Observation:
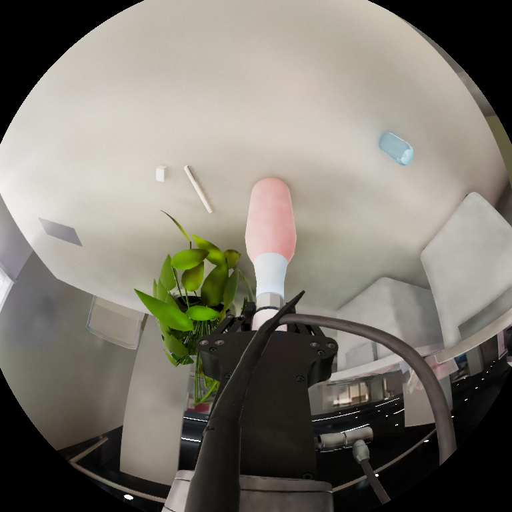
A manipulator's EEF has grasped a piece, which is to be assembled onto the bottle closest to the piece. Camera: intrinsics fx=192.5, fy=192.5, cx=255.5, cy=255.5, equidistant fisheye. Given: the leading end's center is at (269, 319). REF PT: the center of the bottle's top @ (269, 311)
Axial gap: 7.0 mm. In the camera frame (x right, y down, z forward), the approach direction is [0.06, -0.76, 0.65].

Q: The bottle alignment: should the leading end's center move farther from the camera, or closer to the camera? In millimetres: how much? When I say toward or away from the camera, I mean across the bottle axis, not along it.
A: Hard to tell from this view: somewhere between 9 mm closer and 1 mm farther. A closer look or another angle would help.

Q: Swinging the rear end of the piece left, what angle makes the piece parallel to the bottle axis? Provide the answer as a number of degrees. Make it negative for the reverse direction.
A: -1

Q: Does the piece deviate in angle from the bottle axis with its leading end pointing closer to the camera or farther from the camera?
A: Farther
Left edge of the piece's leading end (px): (253, 319)
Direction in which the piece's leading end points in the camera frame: [0.08, -0.56, 0.82]
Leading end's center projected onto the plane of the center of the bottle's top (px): (270, 312)
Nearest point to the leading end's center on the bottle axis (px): (269, 318)
